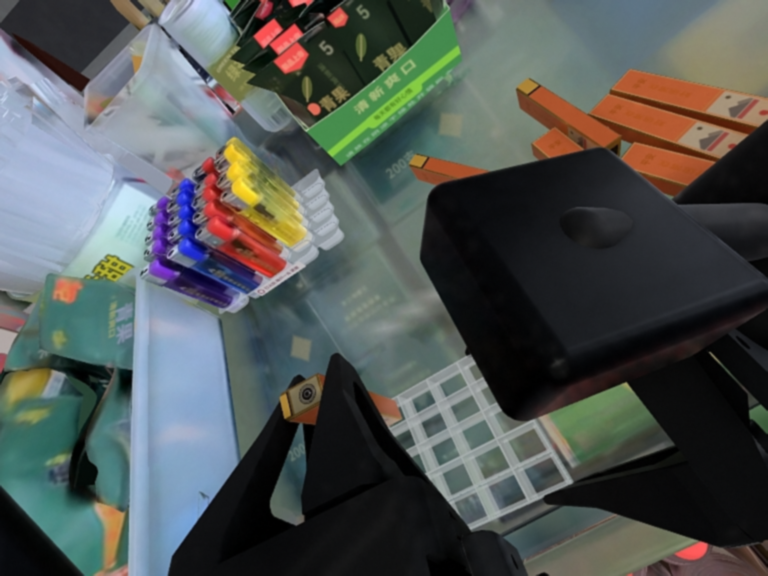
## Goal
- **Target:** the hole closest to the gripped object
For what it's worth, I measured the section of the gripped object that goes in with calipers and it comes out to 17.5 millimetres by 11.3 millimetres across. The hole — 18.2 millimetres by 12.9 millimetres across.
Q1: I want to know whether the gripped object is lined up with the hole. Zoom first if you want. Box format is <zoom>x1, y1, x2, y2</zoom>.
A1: <zoom>350, 380, 450, 480</zoom>
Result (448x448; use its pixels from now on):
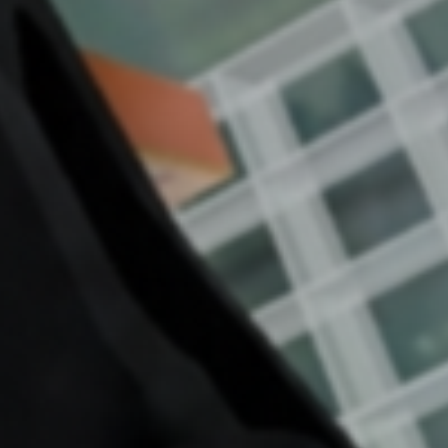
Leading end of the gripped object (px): [159, 162]
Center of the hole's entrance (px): [168, 160]
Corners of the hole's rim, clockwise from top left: [92, 146], [208, 78], [248, 176], [127, 245]
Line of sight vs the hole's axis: 28°
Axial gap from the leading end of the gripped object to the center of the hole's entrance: 1.5 mm
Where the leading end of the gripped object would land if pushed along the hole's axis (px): [164, 163]

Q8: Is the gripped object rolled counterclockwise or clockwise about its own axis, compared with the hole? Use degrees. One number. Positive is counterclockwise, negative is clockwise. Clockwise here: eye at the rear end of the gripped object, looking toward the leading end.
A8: -2

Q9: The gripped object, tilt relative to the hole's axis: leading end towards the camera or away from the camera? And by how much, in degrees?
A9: Away, 5°

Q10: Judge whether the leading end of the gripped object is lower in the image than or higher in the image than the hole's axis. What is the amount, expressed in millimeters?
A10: Lower, 0.4 mm
